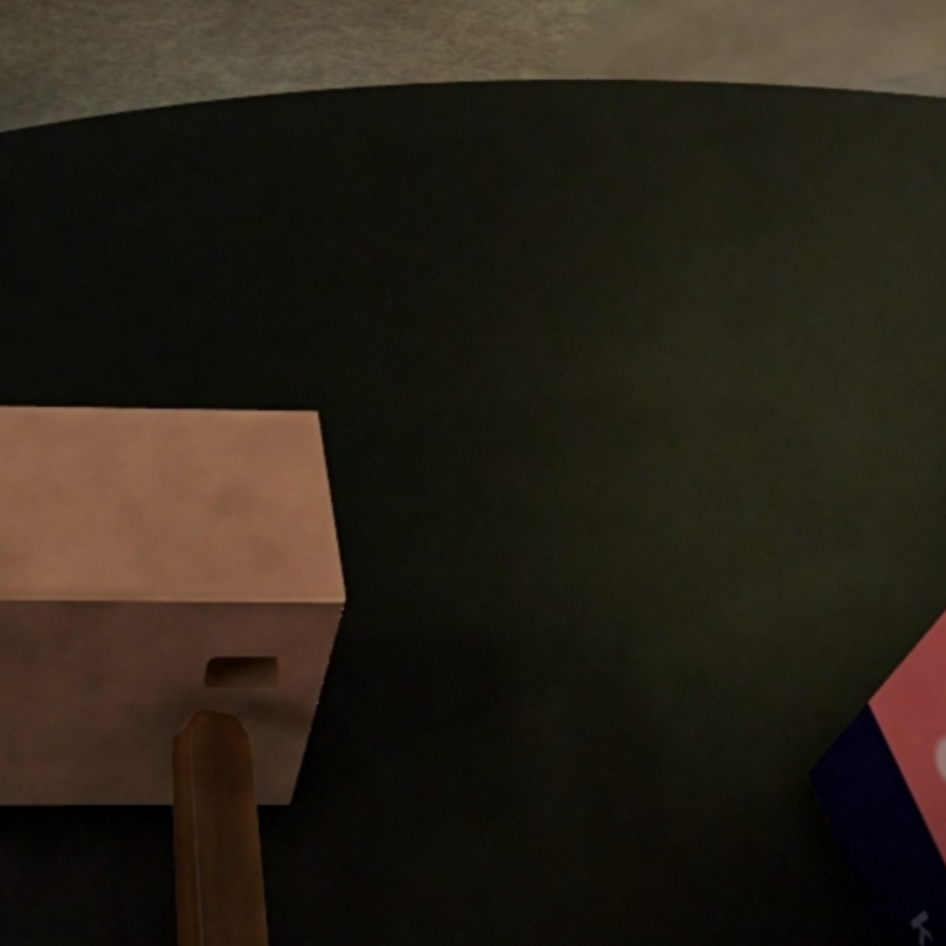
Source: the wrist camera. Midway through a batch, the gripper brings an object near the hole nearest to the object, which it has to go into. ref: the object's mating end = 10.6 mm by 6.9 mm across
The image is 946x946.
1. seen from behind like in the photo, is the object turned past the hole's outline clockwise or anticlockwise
clockwise
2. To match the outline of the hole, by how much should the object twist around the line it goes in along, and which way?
Anticlockwise, 22°.
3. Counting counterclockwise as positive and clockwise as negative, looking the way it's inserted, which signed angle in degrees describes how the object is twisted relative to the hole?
-22°
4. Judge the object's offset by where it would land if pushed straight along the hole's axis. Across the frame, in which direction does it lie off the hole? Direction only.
left
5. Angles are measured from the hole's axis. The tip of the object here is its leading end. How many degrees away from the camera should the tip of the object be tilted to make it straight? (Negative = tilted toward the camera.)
5°
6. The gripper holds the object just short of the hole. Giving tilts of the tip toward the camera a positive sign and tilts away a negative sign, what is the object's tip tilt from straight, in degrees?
+5°
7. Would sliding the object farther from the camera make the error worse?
Yes
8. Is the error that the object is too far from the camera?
Yes
